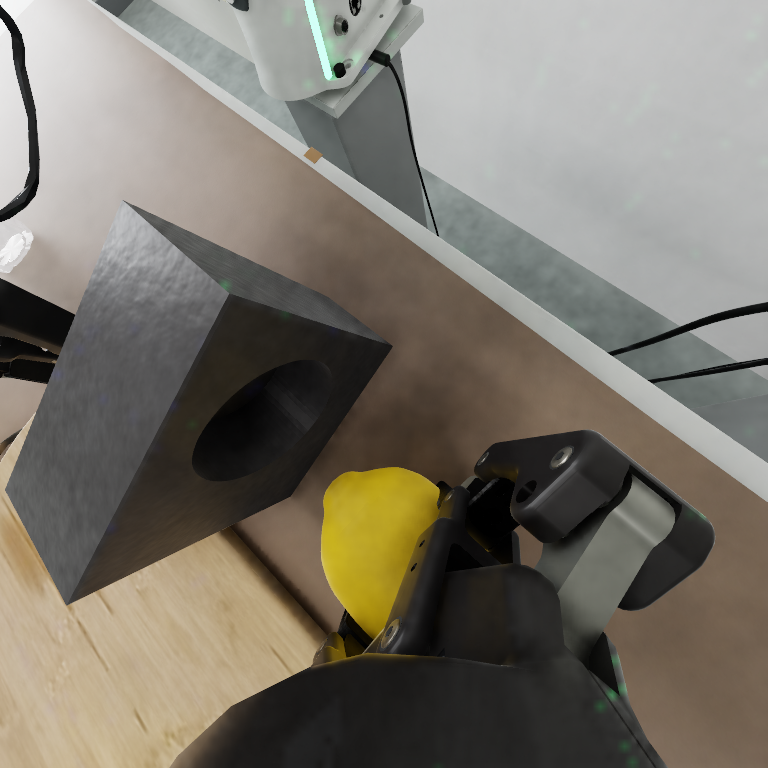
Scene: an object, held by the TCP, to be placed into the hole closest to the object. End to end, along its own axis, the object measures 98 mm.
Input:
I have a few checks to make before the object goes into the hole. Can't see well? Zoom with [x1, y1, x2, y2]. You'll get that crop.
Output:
[140, 300, 470, 630]
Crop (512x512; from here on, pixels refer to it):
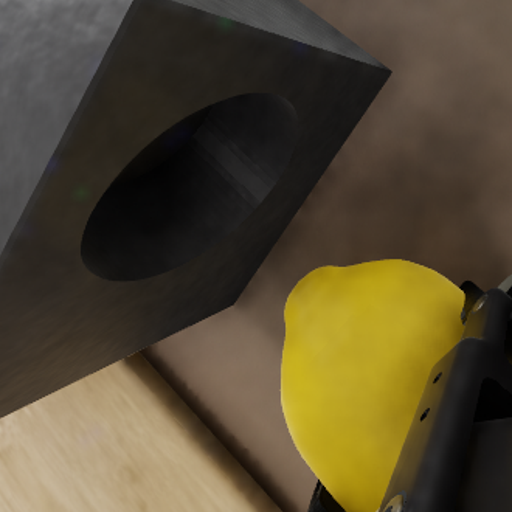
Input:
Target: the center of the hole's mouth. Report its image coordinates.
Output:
(207, 190)
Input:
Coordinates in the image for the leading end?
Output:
(299, 280)
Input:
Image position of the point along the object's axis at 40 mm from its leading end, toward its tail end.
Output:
(396, 380)
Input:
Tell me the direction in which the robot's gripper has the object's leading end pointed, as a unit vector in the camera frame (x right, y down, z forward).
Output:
[-0.72, -0.67, 0.15]
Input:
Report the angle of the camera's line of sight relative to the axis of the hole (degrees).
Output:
63 degrees
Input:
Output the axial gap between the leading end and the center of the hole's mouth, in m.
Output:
0.0304 m
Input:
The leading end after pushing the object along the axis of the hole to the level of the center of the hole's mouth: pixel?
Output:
(233, 214)
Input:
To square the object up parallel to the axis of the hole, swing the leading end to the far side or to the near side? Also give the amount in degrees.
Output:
Far side, 10 degrees
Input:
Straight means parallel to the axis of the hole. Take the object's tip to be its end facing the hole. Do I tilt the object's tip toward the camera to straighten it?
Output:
No.
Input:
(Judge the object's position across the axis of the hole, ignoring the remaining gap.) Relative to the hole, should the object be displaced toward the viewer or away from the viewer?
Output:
Toward the viewer
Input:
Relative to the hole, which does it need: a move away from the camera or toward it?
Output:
toward
